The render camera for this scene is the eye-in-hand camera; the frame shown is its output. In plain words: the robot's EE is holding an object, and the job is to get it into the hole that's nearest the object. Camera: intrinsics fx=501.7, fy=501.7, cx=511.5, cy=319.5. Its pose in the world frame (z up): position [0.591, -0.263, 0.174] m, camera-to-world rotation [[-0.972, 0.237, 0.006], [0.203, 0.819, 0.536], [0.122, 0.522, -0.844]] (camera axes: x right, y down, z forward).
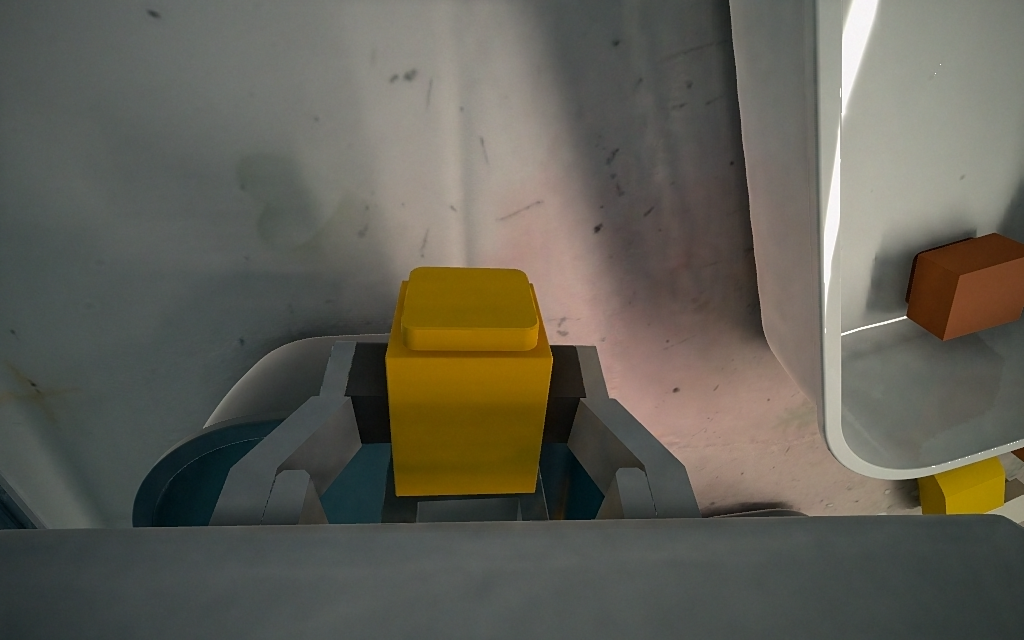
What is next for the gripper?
Move the object 0.2 cm right. Then slide it straight in.
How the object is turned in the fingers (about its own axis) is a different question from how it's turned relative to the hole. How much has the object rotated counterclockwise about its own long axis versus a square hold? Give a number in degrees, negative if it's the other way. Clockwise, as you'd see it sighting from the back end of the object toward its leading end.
1
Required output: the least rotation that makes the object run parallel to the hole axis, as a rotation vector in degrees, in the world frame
[0, 0, 1]
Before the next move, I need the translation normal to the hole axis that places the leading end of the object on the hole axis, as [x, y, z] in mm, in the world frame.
[-1.7, 0.5, 0.5]
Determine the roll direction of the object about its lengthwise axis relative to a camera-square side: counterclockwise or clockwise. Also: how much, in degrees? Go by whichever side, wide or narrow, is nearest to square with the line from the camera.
Counterclockwise, 2°
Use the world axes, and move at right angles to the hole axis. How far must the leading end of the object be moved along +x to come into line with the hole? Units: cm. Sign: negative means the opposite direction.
-0.2
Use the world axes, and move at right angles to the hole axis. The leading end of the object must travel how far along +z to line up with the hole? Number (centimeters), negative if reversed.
0.0
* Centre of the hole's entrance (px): (470, 545)
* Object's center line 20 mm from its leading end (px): (467, 381)
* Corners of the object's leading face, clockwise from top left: (407, 402), (521, 402), (535, 493), (395, 496)
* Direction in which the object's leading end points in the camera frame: [-0.07, 0.85, 0.52]
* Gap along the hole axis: 4.1 cm
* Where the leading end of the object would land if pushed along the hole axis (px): (464, 544)
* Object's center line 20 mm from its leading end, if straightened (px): (466, 381)
